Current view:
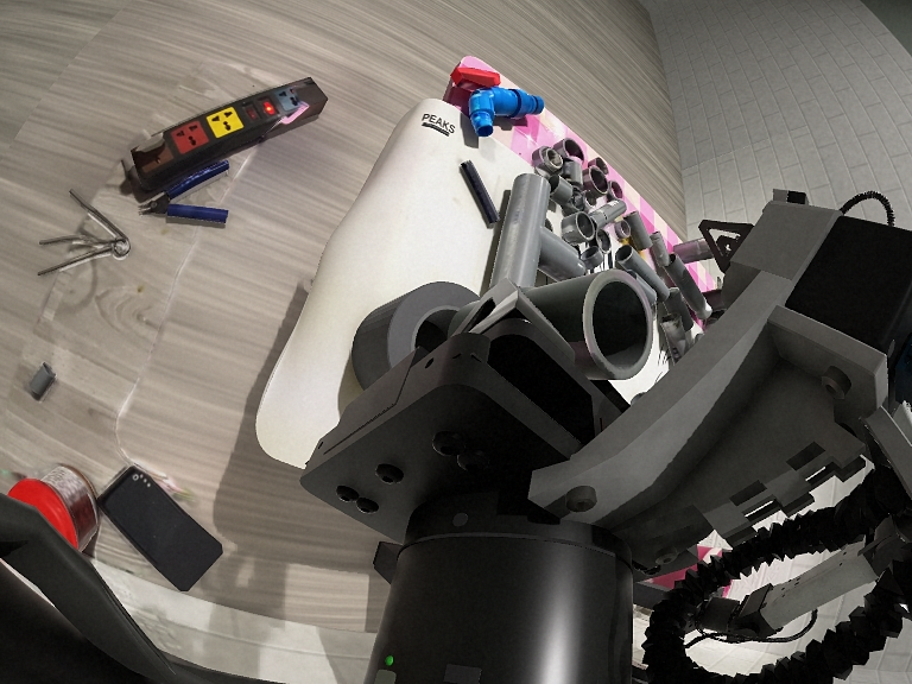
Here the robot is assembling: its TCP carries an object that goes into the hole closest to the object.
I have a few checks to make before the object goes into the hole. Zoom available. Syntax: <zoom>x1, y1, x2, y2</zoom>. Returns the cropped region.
<zoom>360, 150, 760, 550</zoom>
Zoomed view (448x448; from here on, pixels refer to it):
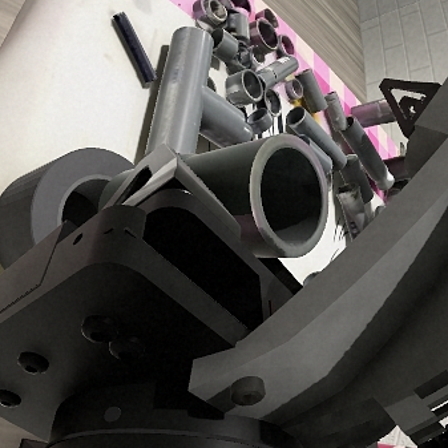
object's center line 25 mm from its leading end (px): [168, 208]

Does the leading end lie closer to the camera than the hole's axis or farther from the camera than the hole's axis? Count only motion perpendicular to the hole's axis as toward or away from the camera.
farther
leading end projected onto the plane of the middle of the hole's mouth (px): [106, 218]
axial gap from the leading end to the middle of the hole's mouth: 25.5 mm

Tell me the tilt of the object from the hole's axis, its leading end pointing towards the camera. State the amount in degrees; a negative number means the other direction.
-7

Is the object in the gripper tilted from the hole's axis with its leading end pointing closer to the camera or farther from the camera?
farther
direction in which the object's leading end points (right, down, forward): [-0.44, 0.05, 0.90]
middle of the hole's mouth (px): [102, 222]

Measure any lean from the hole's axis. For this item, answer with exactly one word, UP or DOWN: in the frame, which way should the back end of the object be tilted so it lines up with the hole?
UP

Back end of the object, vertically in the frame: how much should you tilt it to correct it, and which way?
2°, up
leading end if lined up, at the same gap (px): [132, 217]
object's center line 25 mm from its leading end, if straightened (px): [174, 205]
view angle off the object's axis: 30°
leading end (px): [137, 212]
